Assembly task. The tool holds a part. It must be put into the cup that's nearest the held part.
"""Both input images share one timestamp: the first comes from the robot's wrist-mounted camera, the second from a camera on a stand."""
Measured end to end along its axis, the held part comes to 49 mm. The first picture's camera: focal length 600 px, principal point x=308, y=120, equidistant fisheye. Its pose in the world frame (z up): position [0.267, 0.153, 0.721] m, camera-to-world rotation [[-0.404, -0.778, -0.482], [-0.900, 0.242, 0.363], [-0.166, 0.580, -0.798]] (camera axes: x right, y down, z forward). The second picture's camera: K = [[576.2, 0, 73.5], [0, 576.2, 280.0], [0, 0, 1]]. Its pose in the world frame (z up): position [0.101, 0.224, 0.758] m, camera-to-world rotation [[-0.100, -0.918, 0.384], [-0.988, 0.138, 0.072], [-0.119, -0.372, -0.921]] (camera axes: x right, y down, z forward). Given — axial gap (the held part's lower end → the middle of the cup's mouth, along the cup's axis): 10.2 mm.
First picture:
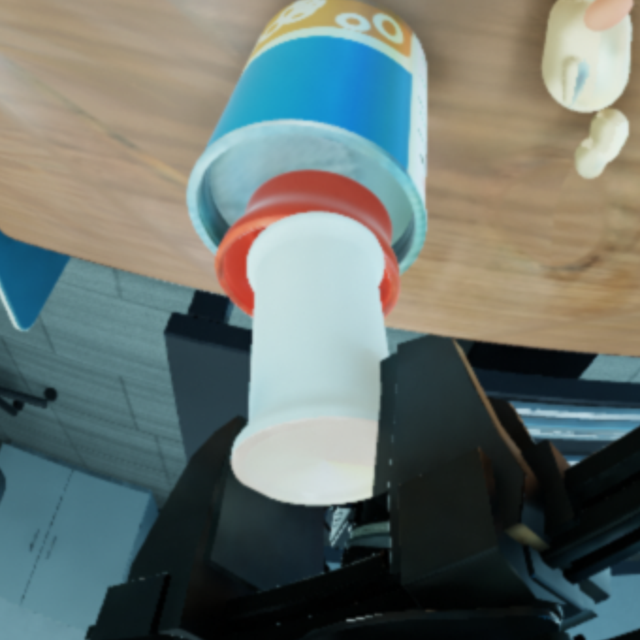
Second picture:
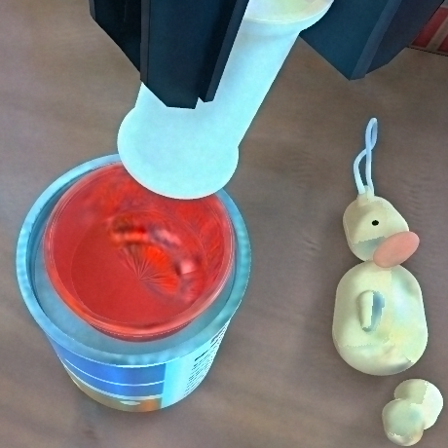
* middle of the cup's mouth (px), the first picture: x=305, y=285
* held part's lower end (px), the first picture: x=315, y=264
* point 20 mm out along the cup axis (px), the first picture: x=290, y=351
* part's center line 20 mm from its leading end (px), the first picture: x=318, y=334
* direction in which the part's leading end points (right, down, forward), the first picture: [-0.02, -0.47, 0.88]
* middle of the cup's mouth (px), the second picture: x=137, y=240
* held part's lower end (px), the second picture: x=176, y=149
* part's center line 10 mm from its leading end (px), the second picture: x=188, y=121
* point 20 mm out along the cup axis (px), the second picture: x=135, y=199
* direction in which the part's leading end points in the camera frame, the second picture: [-0.10, 0.44, 0.89]
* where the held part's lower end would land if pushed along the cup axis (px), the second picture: x=174, y=172
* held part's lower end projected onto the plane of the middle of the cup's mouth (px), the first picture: x=322, y=230

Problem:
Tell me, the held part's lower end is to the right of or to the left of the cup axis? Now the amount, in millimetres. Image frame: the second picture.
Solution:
right, 9.0 mm

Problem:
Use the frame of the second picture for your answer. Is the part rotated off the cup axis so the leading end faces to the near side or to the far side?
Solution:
near side

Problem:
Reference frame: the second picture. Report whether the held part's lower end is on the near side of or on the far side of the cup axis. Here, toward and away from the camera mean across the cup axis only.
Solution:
far side

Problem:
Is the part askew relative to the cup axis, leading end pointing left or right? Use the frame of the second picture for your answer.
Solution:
left

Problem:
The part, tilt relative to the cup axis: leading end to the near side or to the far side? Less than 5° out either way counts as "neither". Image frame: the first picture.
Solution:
far side

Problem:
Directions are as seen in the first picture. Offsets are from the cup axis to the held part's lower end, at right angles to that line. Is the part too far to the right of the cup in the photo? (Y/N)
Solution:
Y

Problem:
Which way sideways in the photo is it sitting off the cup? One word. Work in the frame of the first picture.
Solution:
right
